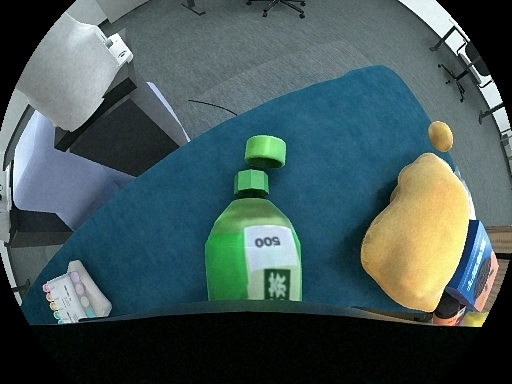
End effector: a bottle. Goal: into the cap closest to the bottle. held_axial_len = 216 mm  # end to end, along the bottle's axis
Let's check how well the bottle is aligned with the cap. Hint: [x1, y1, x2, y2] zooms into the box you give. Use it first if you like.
[180, 110, 340, 270]
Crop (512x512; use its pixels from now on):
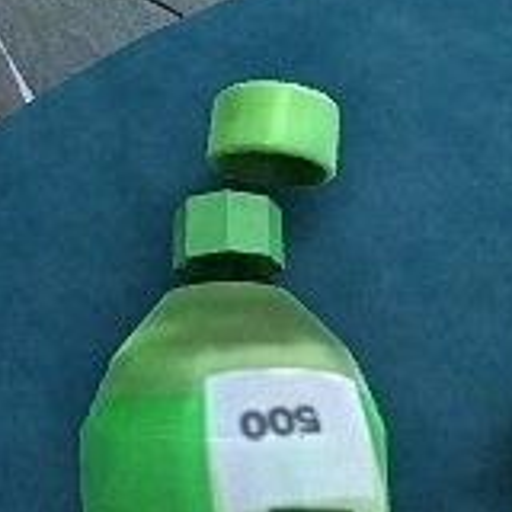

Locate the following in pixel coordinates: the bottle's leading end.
(227, 212)

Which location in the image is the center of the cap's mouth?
(270, 169)

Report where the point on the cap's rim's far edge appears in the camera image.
(267, 185)

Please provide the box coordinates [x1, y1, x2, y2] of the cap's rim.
[213, 150, 328, 186]

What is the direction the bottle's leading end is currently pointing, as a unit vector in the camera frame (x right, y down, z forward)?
[-0.02, -0.95, 0.30]

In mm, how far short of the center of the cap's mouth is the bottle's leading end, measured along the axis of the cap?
10.1 mm

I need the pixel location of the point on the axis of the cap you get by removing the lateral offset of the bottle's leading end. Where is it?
(266, 211)

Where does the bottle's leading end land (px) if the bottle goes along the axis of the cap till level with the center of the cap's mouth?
(232, 172)

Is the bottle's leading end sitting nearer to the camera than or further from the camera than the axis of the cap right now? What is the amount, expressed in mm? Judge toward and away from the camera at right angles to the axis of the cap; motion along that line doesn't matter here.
Can't tell exactly from this view: probably between 4.0 mm further and 15.0 mm further. I'd look again from closer, or from another side.

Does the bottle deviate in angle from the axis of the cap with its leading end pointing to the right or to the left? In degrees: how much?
left, 7°

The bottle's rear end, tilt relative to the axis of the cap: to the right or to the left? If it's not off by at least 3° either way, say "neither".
right

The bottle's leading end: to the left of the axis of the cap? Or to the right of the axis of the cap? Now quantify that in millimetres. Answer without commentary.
left, 9.1 mm

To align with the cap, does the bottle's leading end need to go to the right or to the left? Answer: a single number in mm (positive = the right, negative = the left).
9.1

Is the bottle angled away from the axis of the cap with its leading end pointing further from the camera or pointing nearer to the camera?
further
